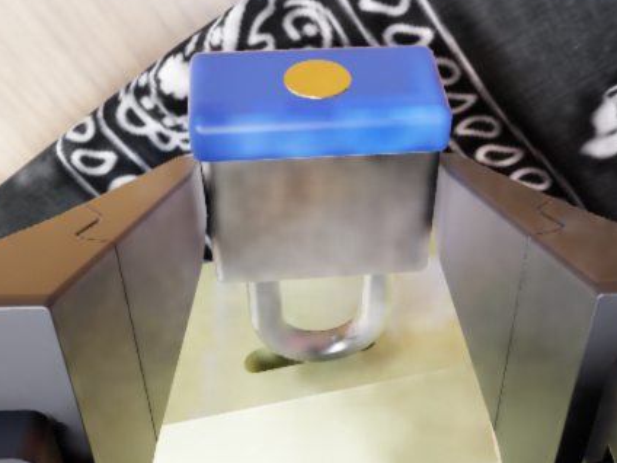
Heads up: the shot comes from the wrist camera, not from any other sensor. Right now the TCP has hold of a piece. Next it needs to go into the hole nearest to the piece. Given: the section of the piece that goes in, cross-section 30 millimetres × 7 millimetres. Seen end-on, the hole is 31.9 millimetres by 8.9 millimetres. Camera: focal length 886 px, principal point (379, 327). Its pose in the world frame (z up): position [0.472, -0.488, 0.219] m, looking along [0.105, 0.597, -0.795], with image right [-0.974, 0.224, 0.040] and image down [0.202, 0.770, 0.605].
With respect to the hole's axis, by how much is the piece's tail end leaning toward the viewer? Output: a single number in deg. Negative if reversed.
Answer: 14
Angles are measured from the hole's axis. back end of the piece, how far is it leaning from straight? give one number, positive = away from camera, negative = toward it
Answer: -14°
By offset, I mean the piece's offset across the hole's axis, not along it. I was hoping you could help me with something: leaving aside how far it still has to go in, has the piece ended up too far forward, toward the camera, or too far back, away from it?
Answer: forward
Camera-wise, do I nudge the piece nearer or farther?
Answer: farther
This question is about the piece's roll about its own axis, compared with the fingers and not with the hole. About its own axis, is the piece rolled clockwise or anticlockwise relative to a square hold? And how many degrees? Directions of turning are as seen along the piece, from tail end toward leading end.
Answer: 3° anticlockwise
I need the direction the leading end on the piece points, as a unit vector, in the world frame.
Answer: [0.25, 0.95, -0.19]
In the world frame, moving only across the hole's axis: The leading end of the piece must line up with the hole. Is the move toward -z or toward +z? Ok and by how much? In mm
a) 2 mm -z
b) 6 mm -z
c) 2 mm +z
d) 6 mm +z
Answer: b
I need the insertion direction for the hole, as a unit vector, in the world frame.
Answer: [0.00, 1.00, 0.00]
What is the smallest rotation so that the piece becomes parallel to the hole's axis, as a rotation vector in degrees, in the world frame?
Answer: [11, 0, 15]
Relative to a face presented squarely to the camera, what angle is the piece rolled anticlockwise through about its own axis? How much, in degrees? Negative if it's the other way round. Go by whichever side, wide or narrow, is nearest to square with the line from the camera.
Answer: 4
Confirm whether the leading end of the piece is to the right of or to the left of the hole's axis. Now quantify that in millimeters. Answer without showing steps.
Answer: 2 mm right
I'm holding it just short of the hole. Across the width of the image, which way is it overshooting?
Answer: To the right.
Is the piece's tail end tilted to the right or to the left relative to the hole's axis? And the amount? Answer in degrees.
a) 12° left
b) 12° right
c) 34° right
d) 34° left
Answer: b
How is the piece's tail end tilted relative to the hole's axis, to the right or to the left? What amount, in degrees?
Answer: 12° right
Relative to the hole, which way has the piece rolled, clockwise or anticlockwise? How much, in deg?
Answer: 4° anticlockwise
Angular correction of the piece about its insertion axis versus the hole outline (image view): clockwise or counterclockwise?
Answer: clockwise
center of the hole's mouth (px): (310, 349)
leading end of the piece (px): (321, 356)
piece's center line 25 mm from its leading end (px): (320, 277)
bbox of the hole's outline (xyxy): [243, 327, 377, 372]
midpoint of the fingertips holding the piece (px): (327, 172)
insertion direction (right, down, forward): [0.22, 0.77, 0.60]
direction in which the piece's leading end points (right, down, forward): [-0.04, 0.67, 0.74]
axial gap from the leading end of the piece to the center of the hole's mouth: 2 mm
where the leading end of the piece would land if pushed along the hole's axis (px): (324, 364)
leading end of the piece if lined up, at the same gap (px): (307, 342)
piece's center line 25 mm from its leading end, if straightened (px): (289, 265)
